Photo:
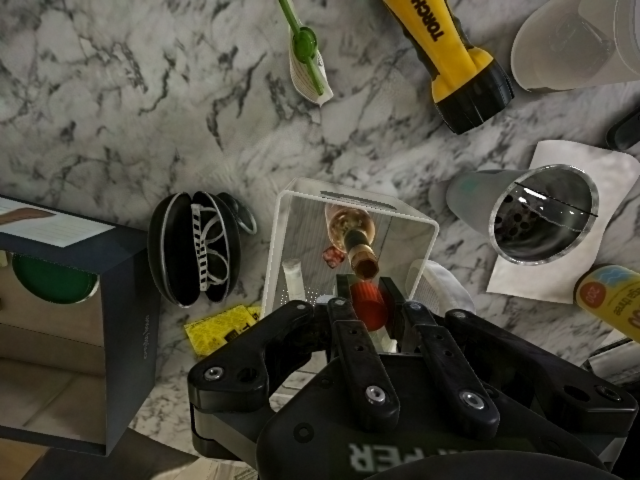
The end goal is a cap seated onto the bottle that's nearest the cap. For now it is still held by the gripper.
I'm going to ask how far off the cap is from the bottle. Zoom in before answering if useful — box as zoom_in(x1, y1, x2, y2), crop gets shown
zoom_in(320, 240, 420, 340)
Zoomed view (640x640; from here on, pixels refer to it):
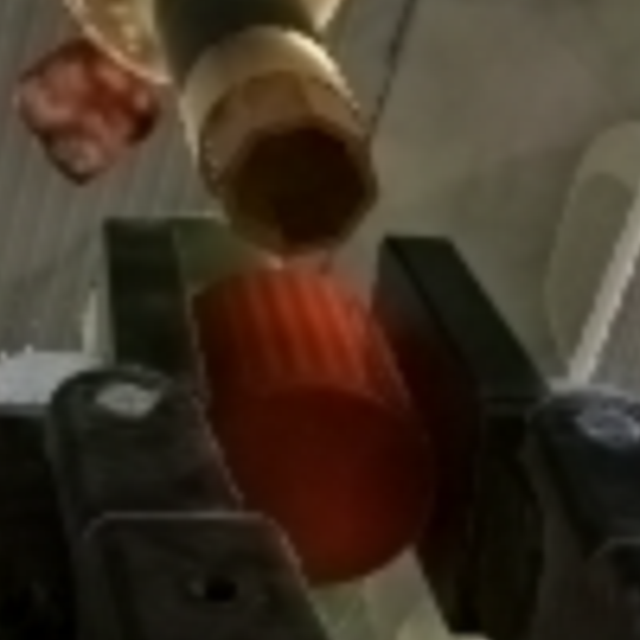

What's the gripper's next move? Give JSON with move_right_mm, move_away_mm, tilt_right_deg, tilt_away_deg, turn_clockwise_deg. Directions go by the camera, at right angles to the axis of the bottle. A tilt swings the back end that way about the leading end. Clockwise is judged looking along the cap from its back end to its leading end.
{"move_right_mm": 8.7, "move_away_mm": -1.3, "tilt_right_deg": 1, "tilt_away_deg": -1, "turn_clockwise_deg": 0}

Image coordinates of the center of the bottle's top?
[298, 188]

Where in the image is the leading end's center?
[272, 366]

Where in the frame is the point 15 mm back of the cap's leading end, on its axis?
[297, 462]

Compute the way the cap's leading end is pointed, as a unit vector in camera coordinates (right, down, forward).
[0.00, -0.37, 0.93]

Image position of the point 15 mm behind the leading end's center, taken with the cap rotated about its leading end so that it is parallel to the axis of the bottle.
[299, 460]

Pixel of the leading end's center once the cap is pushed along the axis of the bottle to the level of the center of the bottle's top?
[229, 220]
